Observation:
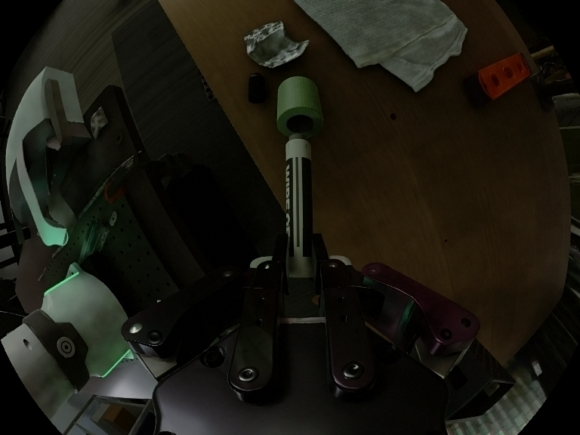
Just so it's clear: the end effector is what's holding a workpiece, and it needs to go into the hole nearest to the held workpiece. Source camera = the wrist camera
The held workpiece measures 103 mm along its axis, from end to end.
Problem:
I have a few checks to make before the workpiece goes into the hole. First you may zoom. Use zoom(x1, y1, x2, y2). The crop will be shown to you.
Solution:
zoom(230, 90, 360, 220)
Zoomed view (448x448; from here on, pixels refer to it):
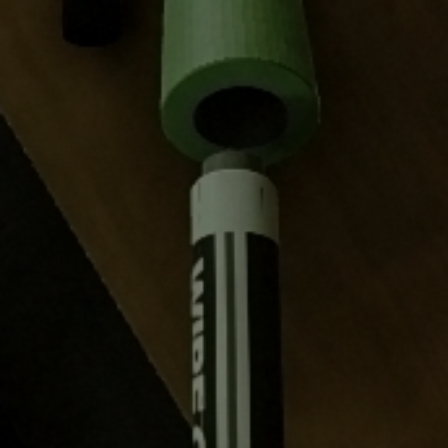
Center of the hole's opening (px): [240, 118]
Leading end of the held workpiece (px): [233, 148]
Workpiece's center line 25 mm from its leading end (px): [235, 254]
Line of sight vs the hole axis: 44 degrees
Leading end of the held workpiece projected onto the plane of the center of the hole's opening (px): [232, 130]
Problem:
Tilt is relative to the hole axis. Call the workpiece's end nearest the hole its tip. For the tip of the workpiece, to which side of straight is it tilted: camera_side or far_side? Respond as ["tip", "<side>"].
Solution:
["tip", "camera_side"]
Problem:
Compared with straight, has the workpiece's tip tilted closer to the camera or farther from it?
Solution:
Closer to the camera.
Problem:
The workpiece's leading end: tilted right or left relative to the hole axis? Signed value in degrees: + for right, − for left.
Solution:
+2
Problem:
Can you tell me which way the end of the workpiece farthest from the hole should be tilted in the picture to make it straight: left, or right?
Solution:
Right
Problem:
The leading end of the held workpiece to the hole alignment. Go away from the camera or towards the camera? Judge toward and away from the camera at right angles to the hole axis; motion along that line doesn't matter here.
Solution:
Towards
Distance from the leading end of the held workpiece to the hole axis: 4.1 mm
